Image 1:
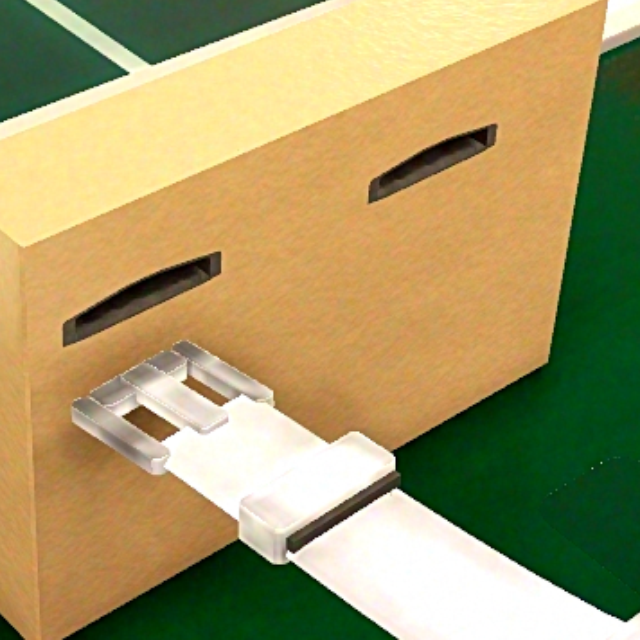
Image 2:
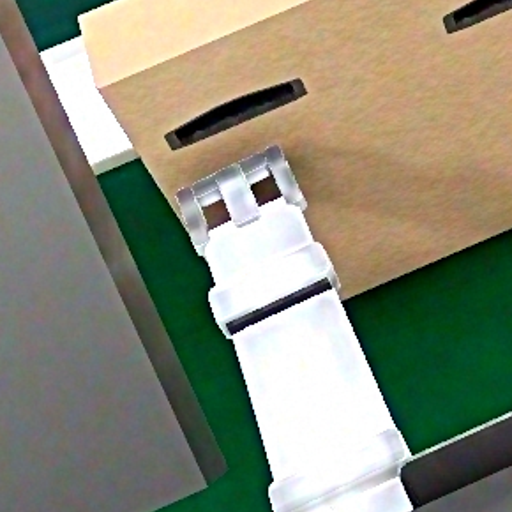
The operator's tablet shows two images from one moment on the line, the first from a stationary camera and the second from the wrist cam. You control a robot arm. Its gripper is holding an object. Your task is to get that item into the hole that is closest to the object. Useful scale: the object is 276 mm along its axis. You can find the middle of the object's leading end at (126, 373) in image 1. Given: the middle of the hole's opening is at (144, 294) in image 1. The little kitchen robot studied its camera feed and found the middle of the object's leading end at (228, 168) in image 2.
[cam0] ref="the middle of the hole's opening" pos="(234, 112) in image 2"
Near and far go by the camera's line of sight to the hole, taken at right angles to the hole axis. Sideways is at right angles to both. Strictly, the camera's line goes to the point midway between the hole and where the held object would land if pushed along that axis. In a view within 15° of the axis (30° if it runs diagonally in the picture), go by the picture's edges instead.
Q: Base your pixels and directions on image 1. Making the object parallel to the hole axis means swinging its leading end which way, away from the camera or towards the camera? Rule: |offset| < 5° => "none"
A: none
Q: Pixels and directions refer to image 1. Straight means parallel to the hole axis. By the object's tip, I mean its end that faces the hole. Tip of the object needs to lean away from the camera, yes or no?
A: No
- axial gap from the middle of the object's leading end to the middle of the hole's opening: 0.35 cm
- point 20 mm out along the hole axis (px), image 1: (240, 372)
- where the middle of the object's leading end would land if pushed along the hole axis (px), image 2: (224, 156)
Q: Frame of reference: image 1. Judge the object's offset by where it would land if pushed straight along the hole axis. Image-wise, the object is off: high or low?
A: Low
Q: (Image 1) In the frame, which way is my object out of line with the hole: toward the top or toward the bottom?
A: bottom
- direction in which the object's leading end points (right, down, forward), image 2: [-0.33, -0.64, 0.69]
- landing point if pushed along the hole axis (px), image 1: (110, 359)
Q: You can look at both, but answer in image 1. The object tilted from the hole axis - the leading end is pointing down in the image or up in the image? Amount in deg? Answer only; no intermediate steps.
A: down, 5°
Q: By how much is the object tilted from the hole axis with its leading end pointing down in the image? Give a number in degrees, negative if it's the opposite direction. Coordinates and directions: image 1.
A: 5
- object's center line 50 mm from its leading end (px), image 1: (394, 556)
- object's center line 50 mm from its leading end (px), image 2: (288, 348)
